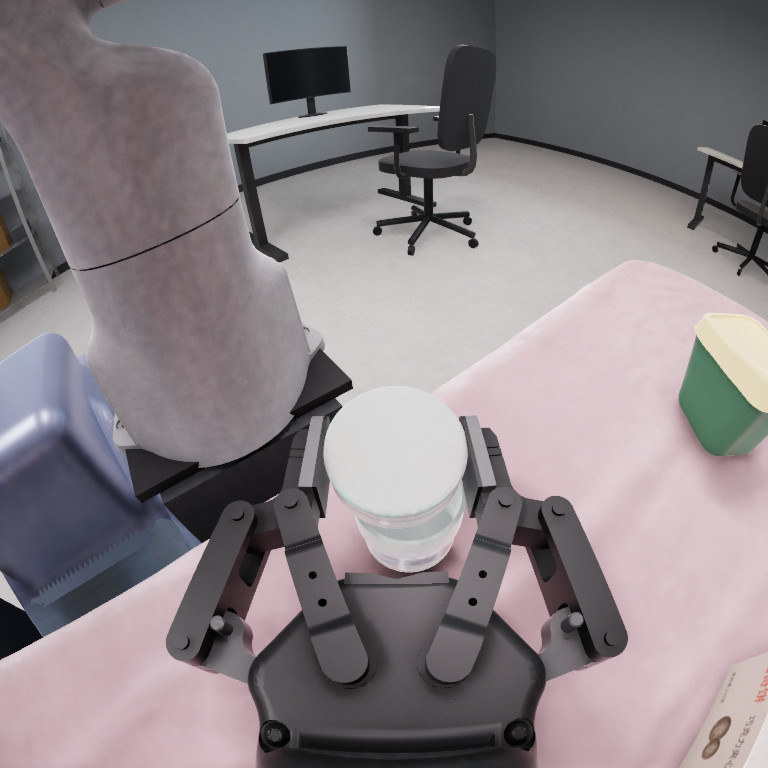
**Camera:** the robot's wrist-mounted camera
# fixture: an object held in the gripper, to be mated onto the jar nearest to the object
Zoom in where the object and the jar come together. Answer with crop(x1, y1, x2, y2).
crop(290, 360, 510, 580)
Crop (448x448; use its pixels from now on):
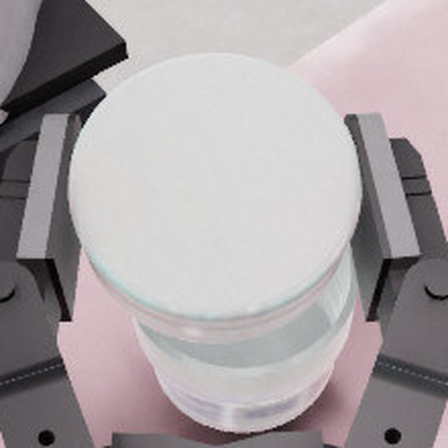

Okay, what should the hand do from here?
Swing the object's back end 2 deg to the left and 12 deg away from the viewer, pivoting on its bottom. Move the object 5.2 mm to the right and 6.4 mm toward the viewer. Then slide it straight on.

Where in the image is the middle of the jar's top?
(241, 267)

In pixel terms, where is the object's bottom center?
(214, 213)

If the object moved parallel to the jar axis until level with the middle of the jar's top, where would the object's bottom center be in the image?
(216, 243)

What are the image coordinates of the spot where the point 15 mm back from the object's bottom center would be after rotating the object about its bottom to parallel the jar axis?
(211, 170)
